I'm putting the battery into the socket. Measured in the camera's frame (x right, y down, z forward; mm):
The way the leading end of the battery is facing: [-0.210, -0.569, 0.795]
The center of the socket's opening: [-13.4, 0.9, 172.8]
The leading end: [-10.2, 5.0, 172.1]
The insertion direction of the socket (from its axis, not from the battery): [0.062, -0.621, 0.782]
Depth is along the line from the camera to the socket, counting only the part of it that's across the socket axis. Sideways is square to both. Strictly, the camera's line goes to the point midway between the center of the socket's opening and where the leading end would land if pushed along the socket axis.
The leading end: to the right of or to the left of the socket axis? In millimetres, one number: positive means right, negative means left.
3.9

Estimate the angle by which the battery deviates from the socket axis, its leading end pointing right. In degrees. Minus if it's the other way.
-15

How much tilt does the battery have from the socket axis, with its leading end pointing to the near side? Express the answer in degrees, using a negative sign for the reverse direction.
-6

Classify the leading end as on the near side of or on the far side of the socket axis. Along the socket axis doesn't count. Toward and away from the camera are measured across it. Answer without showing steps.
Far side
